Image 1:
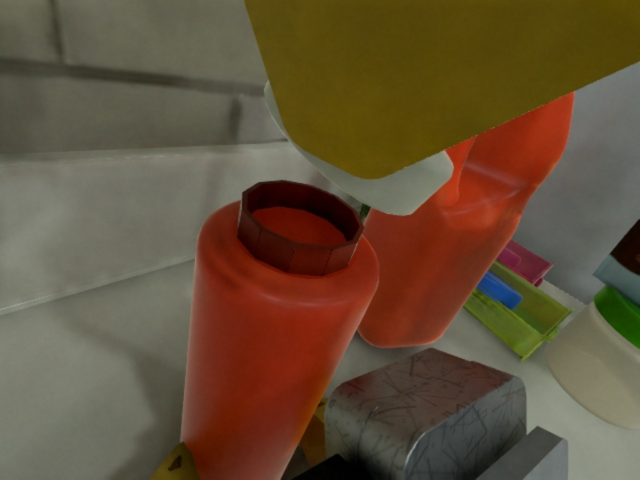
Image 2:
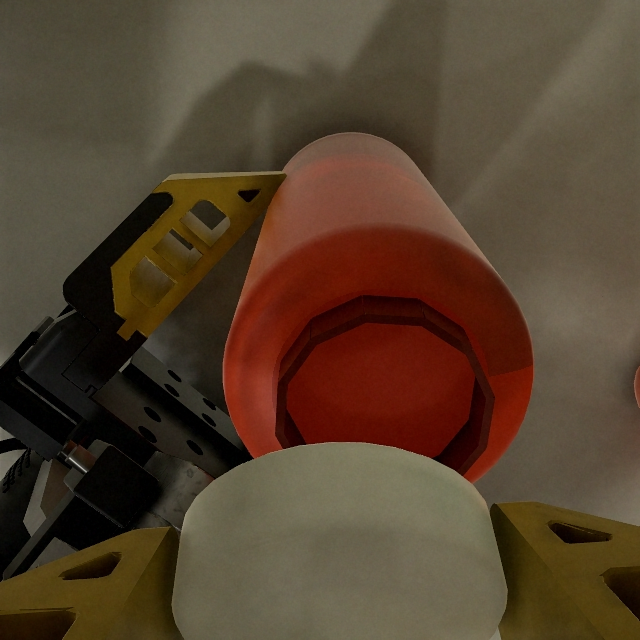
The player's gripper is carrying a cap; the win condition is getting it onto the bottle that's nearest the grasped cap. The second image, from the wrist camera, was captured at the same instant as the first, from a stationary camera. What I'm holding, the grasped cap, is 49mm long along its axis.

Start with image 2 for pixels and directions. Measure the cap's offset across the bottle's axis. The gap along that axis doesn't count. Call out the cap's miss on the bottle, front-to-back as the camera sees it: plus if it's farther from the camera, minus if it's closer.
+5.4 mm

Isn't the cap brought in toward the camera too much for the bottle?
No

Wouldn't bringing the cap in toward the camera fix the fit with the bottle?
Yes

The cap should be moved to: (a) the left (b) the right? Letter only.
b

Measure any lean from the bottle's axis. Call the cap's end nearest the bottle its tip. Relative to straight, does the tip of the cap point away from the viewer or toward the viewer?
toward
